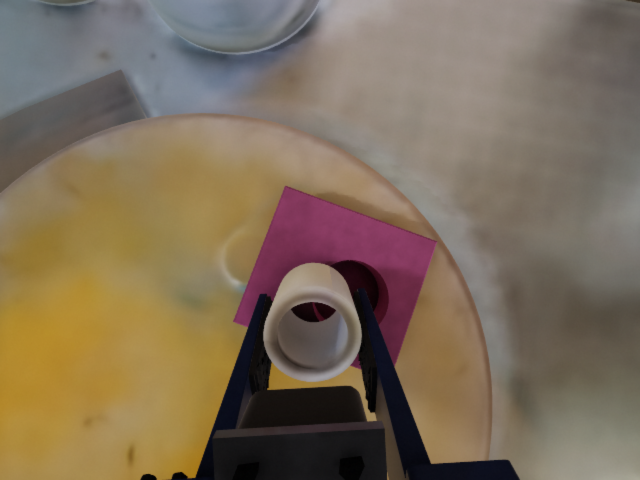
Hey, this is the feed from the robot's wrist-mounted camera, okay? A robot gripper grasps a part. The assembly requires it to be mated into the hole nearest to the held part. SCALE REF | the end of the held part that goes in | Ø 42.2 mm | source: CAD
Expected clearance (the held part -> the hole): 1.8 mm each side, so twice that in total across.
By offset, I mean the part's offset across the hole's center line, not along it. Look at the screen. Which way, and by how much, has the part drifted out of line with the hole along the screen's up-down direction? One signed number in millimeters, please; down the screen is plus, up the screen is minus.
-1.1 mm

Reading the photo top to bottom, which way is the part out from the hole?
Toward the top

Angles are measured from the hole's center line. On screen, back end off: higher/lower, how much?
Lower, 13.2°

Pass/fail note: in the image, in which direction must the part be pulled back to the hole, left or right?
Right
